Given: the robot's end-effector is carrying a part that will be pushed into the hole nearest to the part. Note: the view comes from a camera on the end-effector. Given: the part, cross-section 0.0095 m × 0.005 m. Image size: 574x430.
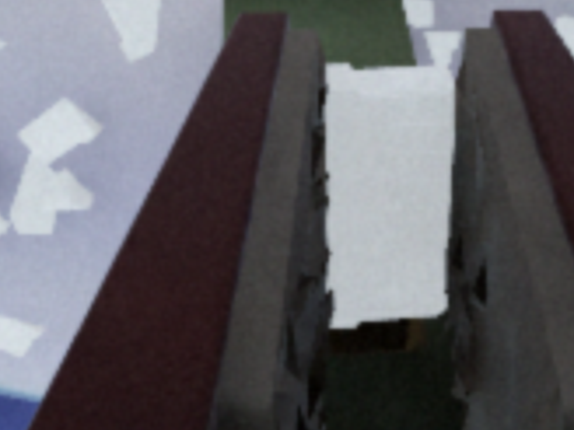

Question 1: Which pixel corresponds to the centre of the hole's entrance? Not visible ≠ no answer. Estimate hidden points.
(355, 322)
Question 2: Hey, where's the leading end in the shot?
(384, 308)
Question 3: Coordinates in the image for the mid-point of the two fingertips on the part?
(388, 166)
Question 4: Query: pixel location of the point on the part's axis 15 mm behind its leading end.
(387, 143)
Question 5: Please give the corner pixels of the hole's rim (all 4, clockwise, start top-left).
(289, 296), (413, 291), (423, 349), (292, 355)
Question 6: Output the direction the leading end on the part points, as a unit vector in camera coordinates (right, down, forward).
[0.02, 0.85, 0.52]
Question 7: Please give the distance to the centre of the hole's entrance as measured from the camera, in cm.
8.0 cm
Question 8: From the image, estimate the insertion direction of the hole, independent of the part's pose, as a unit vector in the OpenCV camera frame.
[-0.02, 0.69, 0.73]
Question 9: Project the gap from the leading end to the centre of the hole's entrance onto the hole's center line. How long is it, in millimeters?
1.2 mm
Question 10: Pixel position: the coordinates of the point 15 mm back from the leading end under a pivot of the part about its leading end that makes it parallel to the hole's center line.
(399, 174)
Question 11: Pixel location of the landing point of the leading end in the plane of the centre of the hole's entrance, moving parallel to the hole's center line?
(383, 317)
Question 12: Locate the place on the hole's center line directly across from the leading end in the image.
(355, 313)
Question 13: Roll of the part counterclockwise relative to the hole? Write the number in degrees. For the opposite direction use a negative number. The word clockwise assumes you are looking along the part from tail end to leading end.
1.2
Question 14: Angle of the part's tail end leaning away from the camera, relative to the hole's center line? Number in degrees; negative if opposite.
14.6
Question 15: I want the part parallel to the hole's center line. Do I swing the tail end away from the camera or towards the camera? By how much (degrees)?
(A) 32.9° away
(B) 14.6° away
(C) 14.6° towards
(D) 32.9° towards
C
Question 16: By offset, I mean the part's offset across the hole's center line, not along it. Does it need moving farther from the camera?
No.
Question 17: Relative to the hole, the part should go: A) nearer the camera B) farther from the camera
A
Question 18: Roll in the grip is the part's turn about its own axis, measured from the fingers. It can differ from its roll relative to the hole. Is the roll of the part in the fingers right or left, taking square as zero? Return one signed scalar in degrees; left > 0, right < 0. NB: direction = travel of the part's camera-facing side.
-7.2
